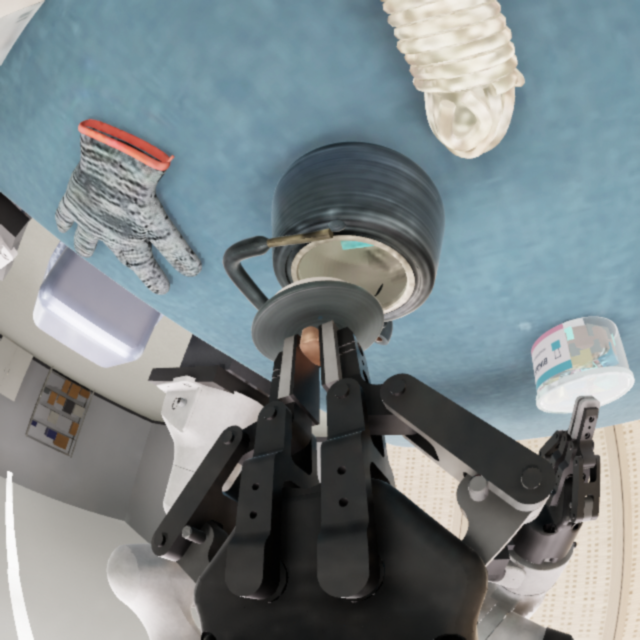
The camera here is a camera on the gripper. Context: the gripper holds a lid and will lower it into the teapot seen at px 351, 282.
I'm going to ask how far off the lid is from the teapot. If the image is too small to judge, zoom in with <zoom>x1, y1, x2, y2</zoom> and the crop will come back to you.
<zoom>200, 140, 480, 420</zoom>
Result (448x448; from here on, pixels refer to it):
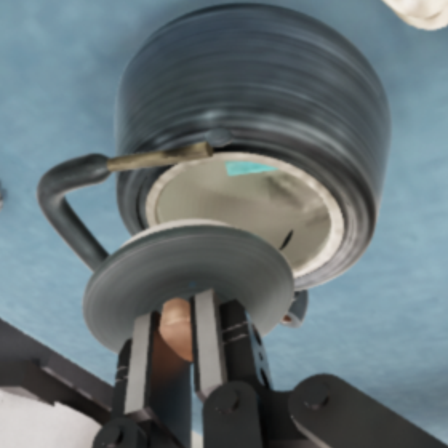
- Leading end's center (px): (185, 276)
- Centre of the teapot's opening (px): (243, 227)
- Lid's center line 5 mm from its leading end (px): (187, 289)
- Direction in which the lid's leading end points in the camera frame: [-0.14, -0.77, 0.62]
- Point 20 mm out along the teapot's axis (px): (234, 283)
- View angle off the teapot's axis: 51.0°
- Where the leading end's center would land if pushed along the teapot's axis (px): (193, 240)

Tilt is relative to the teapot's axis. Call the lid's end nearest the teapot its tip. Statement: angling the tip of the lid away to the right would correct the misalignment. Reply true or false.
true

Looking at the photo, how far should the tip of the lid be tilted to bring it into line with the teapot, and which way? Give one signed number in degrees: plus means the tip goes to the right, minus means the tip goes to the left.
17.4°

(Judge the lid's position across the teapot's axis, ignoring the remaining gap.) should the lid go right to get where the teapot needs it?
yes

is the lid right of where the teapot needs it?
no

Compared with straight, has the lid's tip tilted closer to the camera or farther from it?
Farther from the camera.

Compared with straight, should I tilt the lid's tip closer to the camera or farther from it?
Closer to the camera.

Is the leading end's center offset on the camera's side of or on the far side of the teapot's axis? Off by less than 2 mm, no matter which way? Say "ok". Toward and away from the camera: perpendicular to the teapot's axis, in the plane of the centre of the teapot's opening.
Far side

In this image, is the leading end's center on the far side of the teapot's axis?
Yes
